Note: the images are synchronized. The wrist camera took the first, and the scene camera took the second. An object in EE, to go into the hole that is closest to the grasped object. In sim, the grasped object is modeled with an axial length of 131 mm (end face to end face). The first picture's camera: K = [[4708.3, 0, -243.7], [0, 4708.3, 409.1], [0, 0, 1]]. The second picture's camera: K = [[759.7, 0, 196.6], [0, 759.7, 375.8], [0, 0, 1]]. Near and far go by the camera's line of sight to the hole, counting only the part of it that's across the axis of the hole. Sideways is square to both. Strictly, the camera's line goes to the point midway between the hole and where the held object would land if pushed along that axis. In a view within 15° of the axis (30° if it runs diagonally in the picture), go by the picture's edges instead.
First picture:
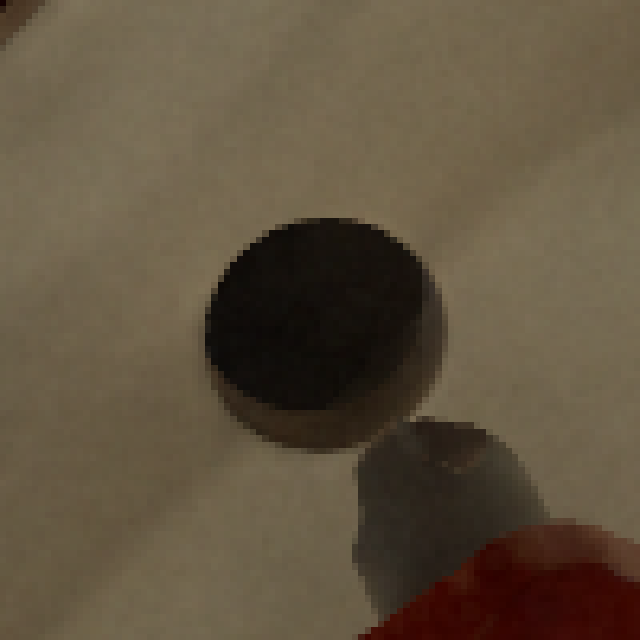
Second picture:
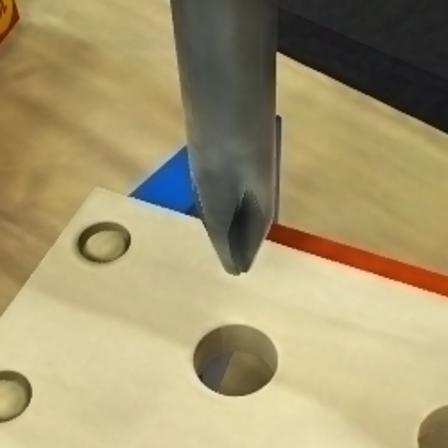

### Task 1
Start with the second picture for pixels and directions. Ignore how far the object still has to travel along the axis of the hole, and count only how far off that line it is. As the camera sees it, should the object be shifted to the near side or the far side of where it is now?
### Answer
the far side
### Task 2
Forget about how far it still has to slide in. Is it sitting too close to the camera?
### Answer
Yes
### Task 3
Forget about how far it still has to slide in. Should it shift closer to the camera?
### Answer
No
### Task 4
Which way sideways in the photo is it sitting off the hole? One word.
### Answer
right
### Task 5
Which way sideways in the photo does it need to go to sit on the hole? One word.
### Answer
left
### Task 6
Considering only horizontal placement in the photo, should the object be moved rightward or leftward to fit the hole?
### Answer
It should be moved leftward.
